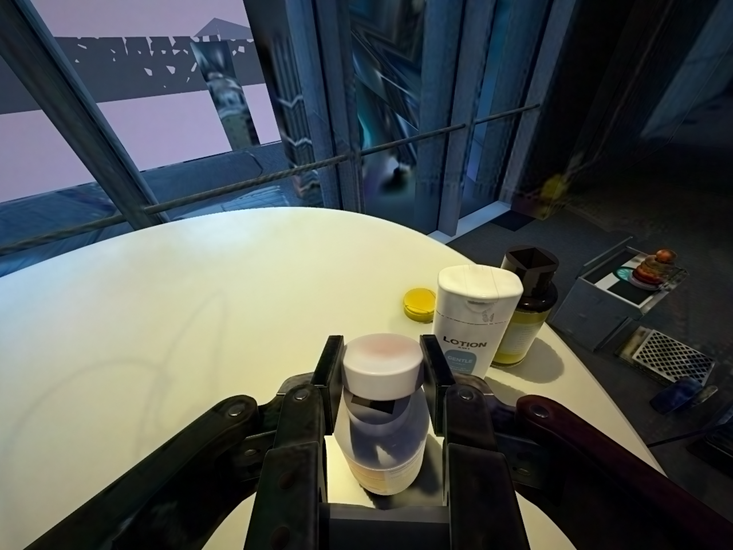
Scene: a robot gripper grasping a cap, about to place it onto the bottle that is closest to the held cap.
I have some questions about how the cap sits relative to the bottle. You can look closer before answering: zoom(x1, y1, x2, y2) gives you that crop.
zoom(290, 310, 450, 470)
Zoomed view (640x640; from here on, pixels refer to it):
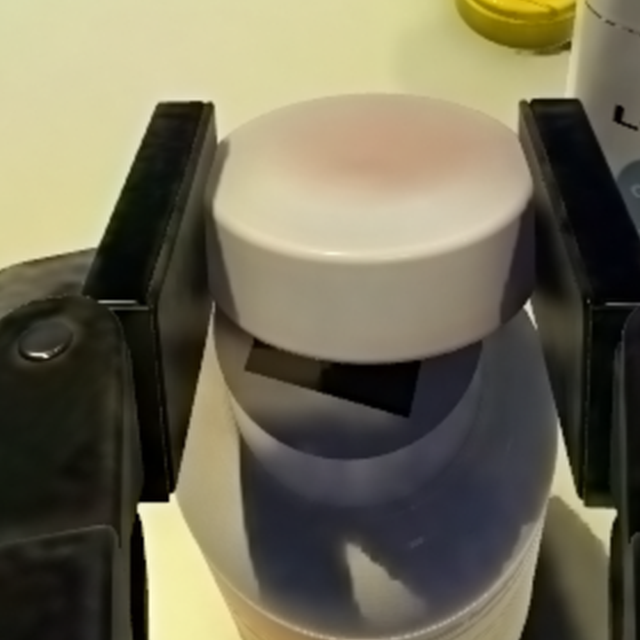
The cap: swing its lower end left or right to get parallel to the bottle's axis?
right
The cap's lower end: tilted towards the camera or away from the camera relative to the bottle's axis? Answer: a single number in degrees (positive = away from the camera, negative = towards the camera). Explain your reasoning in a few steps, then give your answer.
If it were straight, the cap would be seen about 29° from end-on
It's seen about 58° from end-on
Its top leans 58 - 29 = 29° away from the camera, so its lower end points towards the camera
Answer: -29
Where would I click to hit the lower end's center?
(371, 254)
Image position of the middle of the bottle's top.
(347, 310)
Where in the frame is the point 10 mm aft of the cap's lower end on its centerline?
(367, 177)
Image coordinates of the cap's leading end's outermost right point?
(536, 244)
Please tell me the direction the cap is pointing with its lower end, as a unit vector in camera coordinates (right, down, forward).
[0.06, 0.98, 0.18]
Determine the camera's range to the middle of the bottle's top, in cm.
14.0 cm
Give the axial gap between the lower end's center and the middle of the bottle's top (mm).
13.0
